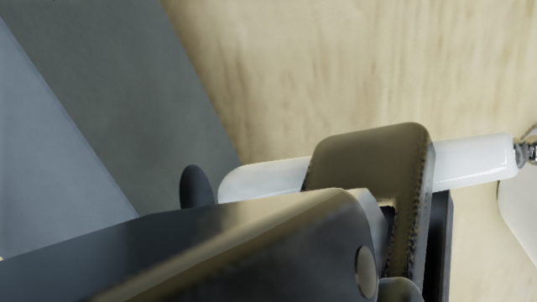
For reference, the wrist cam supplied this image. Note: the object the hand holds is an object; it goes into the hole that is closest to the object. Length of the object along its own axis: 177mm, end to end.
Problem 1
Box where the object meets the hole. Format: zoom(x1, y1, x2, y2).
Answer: zoom(110, 72, 340, 302)
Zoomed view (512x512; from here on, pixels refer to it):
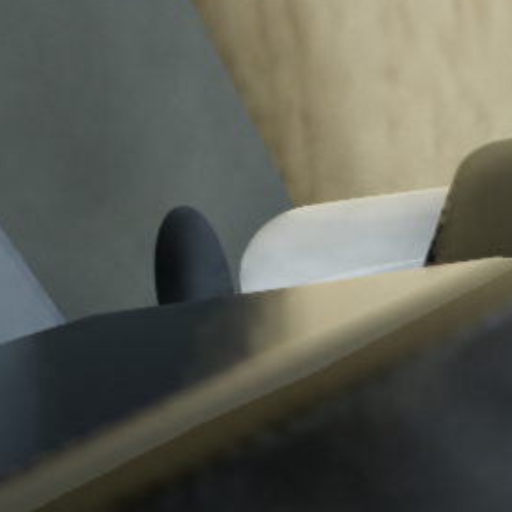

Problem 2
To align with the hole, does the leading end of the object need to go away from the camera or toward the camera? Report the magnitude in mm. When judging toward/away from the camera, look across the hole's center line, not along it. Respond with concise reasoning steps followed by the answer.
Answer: Leading end at (249, 285), hole at (197, 291)
Gap along the axis ≈ 8.9 mm
Pushed straight in, it lands at (169, 298)
Its miss has a component of 28.1 px toward the camera
Scale that way ≈ 4.35 px/mm
Offset = 28.1 / 4.35 = 6.5 mm
Answer: Away, 6.5 mm

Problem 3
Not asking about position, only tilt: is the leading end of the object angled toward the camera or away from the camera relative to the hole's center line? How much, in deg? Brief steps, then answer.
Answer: If it were straight, the object would be seen about 66° from end-on
It's seen about 58° from end-on
Its back end leans 66 - 58 = 8° toward the camera, so its leading end points away from the camera
Answer: Away, 8°

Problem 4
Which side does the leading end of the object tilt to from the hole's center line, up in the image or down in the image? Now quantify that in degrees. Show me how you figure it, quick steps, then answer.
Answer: Leading end at (249, 285)
10 mm back along its center line: (337, 271)
If it were straight, that would be at (342, 270)
The difference has a component of 0.7 px down in the image
At about 10.37 px/mm, that's 0.7 / 10.37 = 0.1 mm
Its back end leans asin(0.1 / 10) = 1° that way, so its leading end points up in the image
Answer: Up, 1°

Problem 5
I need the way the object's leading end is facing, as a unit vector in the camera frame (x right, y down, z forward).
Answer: [-0.88, 0.17, 0.45]

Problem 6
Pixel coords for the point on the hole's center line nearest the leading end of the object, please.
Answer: (274, 279)
